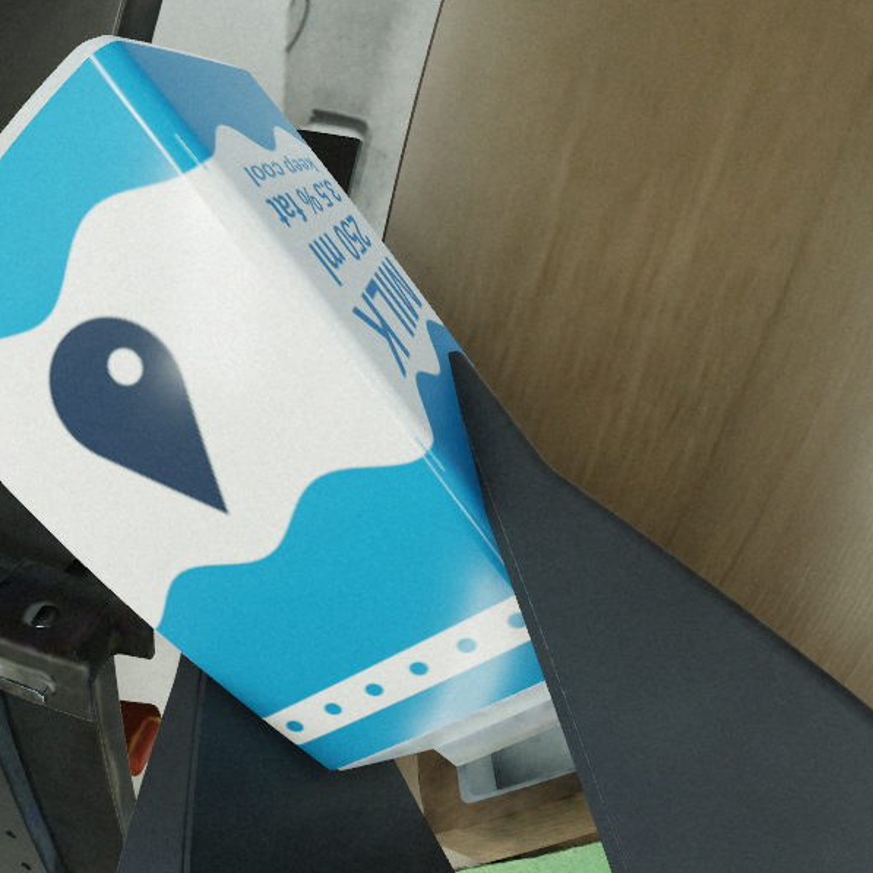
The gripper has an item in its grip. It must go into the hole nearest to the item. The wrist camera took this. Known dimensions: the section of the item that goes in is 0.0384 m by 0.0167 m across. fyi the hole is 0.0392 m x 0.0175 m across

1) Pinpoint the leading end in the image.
(551, 725)
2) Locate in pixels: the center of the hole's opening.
(557, 728)
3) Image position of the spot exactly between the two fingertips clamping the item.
(359, 456)
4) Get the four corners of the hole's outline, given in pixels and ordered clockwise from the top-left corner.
(459, 721), (640, 655), (667, 734), (471, 799)
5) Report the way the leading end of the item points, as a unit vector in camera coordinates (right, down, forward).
[0.55, 0.67, 0.51]
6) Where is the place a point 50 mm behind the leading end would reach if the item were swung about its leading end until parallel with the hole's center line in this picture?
(408, 560)
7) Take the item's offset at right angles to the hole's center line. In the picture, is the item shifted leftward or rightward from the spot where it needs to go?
It's shifted rightward.
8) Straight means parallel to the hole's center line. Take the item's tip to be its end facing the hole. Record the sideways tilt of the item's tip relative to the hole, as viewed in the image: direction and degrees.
Right, 10°
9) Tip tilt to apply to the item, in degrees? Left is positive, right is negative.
+10°
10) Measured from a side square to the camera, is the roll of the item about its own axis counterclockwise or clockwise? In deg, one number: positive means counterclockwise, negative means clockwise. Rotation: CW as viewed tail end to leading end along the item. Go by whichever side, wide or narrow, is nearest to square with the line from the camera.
-26
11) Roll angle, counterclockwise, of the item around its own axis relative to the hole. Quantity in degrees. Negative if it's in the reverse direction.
0
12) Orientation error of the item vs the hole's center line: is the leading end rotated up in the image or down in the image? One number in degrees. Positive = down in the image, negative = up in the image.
13
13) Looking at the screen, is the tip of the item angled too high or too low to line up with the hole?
Too low
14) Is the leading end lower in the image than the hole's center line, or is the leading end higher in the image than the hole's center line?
lower
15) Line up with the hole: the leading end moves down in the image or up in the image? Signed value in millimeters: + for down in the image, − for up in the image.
-5.3
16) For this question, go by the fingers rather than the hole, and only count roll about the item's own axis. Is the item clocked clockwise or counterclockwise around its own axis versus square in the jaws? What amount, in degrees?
clockwise, 1°
